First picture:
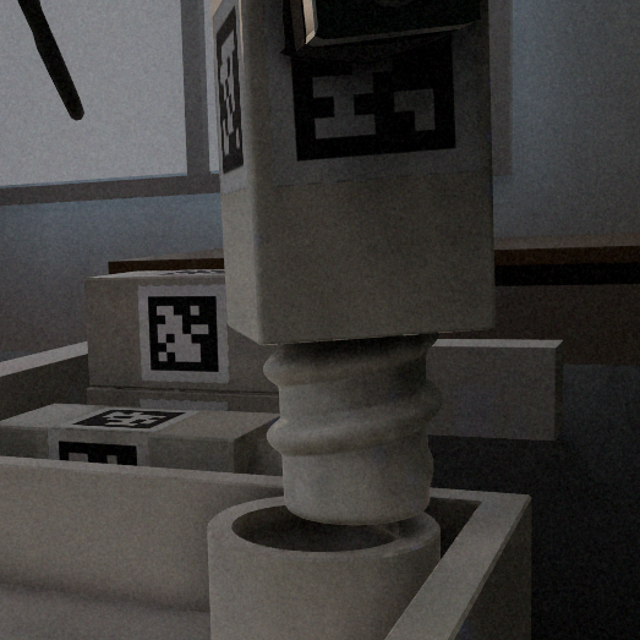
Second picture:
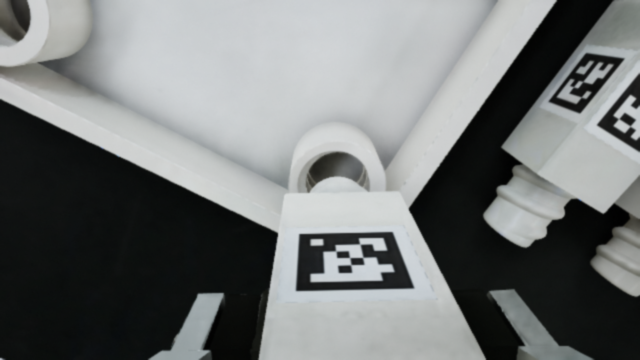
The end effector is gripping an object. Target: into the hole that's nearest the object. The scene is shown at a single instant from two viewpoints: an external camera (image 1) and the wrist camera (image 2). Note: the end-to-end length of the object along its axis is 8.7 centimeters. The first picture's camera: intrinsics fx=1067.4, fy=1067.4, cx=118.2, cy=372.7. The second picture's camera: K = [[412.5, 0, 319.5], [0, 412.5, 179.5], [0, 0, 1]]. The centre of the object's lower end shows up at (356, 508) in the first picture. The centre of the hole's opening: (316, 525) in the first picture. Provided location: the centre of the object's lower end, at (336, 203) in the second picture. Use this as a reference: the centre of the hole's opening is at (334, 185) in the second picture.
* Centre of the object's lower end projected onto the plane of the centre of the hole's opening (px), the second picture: (336, 201)
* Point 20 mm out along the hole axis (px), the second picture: (337, 212)
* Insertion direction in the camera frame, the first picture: [0.05, 0.99, 0.14]
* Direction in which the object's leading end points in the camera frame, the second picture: [-0.02, -0.36, 0.93]
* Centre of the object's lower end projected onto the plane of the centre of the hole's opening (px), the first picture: (356, 521)
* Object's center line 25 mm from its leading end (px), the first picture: (349, 332)
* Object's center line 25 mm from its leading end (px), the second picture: (341, 241)

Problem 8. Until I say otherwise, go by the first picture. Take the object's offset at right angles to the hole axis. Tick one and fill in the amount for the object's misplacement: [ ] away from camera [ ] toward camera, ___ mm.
Away from camera, 2 mm

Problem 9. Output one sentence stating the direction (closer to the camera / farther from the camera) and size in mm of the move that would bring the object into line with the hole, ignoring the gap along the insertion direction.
Move it 2 mm closer to the camera.
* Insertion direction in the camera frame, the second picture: [0.00, -0.37, 0.93]

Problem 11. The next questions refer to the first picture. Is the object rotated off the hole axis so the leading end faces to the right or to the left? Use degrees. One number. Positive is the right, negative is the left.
+1

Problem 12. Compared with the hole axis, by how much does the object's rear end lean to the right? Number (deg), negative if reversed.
-1

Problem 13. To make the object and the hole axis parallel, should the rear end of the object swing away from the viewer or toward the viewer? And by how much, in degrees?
1° toward

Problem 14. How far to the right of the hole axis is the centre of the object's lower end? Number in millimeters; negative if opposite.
+6

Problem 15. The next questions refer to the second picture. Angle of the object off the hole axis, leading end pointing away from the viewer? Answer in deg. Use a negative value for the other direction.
+1
